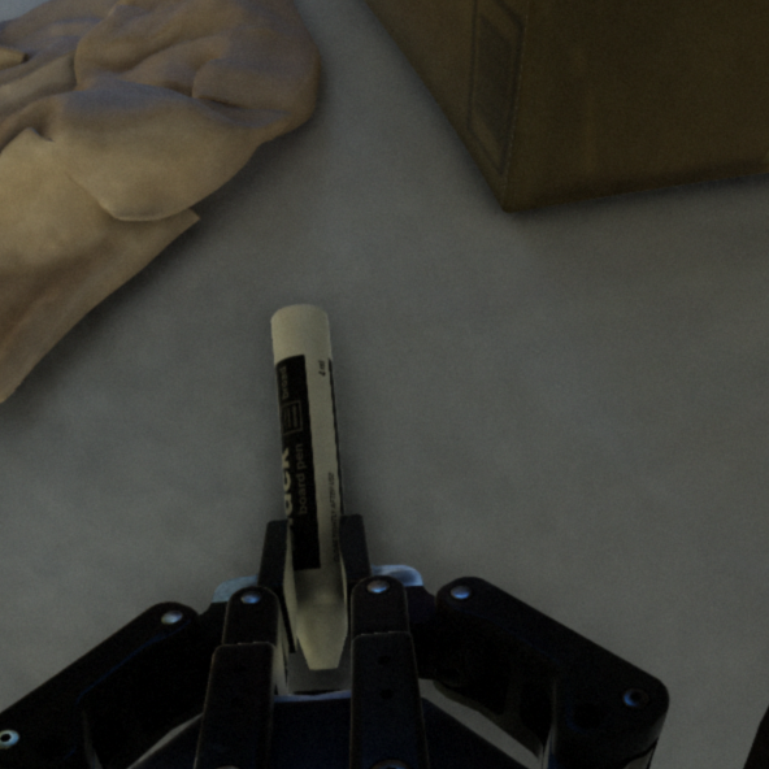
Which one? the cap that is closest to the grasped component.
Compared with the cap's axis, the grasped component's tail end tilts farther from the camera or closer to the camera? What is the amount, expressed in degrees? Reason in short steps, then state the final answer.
Leading end at (323, 668)
50 mm back along its center line: (314, 498)
If it were straight, that would be at (315, 504)
The difference has a component of 7.6 px closer to the camera
At about 1.05 px/mm, that's 7.6 / 1.05 = 7.2 mm
Its tail end leans asin(7.2 / 50) = 8° that way, so its leading end points farther from the camera
So: Closer, 8°
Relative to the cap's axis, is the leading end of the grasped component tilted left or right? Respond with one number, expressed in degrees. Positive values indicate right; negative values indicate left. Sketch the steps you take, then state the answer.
Leading end at (323, 668)
50 mm back along its center line: (314, 498)
If it were straight, that would be at (315, 504)
The difference has a component of 1.1 px left
At about 3.31 px/mm, that's 1.1 / 3.31 = 0.3 mm
Its tail end leans asin(0.3 / 50) = 0° that way
So: 0
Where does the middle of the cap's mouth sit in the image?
(317, 692)
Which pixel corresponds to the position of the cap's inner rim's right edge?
(343, 690)
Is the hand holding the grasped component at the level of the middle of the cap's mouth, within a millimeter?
No
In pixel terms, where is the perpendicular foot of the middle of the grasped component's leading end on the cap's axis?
(317, 668)
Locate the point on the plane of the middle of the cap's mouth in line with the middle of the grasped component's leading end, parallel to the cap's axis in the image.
(324, 691)
